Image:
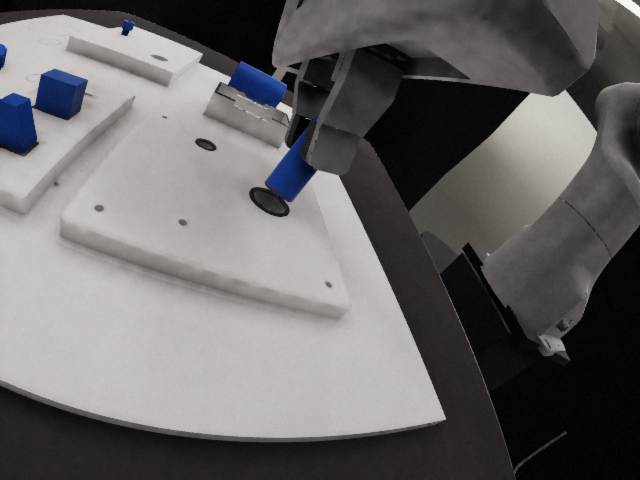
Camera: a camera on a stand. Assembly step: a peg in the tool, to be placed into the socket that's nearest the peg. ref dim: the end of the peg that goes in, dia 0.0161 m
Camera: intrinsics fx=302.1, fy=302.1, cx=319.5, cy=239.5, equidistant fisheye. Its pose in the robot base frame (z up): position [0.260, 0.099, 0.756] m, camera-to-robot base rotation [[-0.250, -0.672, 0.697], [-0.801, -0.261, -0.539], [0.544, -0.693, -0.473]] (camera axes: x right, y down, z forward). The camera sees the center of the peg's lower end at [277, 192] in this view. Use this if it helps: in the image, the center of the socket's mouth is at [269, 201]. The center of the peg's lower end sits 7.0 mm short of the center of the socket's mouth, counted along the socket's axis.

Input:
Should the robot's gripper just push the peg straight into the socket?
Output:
Not yet. Tilt the peg's upper end 4.6° left and 16.7° towards the camera, pivoting on its lower end. Move the peg 1.0 mm left and 1.8 mm away from the camera. Then slide it straight in.
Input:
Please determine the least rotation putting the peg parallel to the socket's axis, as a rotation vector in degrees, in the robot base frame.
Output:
[-11, -13, 0]
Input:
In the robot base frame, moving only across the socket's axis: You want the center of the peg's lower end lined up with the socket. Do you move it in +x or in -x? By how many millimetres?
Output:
+x, 2.0 mm
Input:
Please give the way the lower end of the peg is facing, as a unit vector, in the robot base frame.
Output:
[-0.23, 0.19, -0.95]
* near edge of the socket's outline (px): [265, 208]
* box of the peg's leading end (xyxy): [263, 182, 291, 203]
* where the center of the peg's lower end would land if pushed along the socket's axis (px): [270, 203]
